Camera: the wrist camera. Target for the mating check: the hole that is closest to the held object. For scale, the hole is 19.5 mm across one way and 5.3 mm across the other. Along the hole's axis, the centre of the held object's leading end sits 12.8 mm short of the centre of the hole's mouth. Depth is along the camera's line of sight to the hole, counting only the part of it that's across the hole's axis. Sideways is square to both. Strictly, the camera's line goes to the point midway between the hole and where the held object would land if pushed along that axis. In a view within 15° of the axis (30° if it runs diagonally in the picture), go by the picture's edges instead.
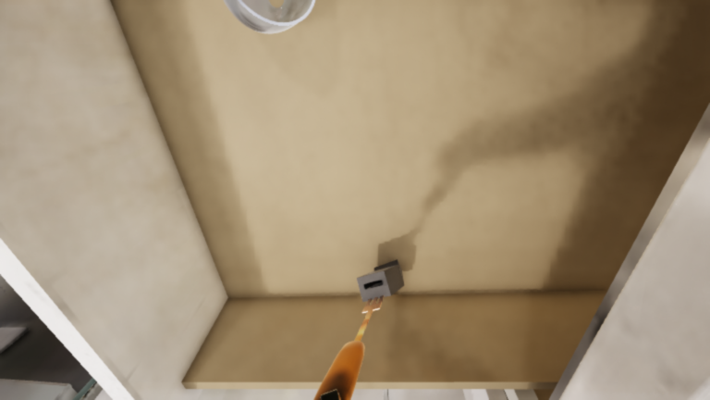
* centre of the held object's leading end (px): (376, 297)
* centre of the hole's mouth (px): (373, 284)
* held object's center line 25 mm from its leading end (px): (371, 310)
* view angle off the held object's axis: 26.2°
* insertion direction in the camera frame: [0.39, 0.11, 0.91]
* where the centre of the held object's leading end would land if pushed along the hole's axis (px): (380, 294)
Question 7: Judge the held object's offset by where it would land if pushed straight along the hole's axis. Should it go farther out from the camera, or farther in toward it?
Farther out from the camera, 1.7 mm.
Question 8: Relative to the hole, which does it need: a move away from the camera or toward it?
away
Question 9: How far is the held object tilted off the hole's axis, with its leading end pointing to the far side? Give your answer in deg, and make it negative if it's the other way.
0.6
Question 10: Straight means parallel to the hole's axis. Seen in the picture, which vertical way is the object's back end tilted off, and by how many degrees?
Down, 13.6°
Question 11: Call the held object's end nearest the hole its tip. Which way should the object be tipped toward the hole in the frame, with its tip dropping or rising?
dropping
